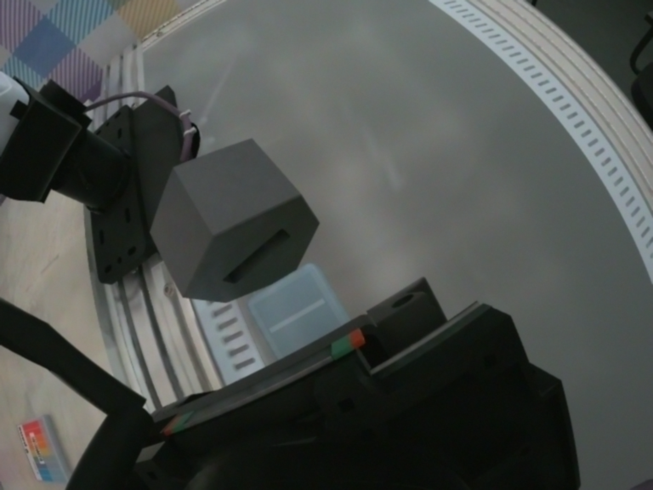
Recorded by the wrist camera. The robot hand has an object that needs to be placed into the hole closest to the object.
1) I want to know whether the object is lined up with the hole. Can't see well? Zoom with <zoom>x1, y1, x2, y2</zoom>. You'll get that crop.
<zoom>180, 150, 390, 360</zoom>
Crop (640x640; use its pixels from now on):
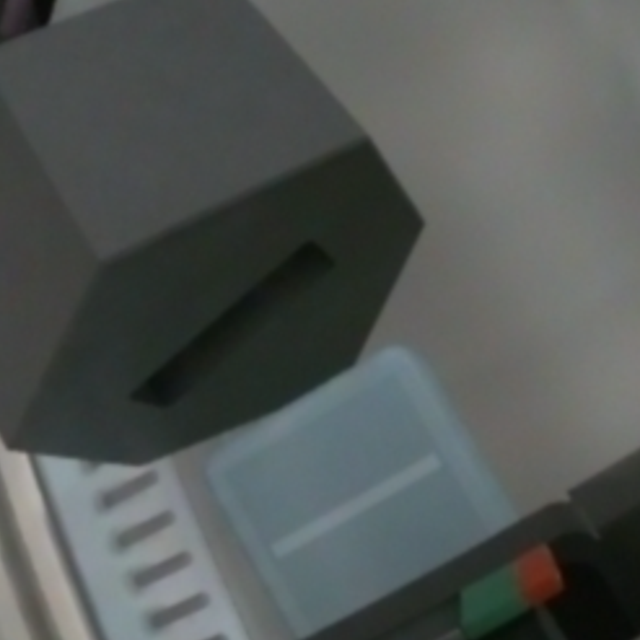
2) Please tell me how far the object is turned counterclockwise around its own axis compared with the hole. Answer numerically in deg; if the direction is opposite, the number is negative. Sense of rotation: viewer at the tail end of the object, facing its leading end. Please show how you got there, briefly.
Across its leading end, its midline runs from (209, 457) to (404, 342)
Matched to the hole, that would run from (210, 457) to (404, 342)
So it's rolled about 1° clockwise
=> -1
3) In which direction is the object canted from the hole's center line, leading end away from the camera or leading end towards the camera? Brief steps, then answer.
If it were straight, the object would be seen about 73° from end-on
It's seen about 81° from end-on
Its tail end leans 81 - 73 = 8° away from the camera, so its leading end points towards the camera
=> Towards
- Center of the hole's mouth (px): (233, 329)
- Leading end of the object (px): (305, 401)
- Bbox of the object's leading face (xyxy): [194, 337, 410, 458]
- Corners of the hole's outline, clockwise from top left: (124, 398), (310, 238), (338, 263), (167, 409)
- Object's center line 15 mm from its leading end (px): (352, 486)
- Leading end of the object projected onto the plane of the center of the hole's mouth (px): (245, 320)
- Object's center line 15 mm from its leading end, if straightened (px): (362, 477)
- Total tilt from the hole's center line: 11°
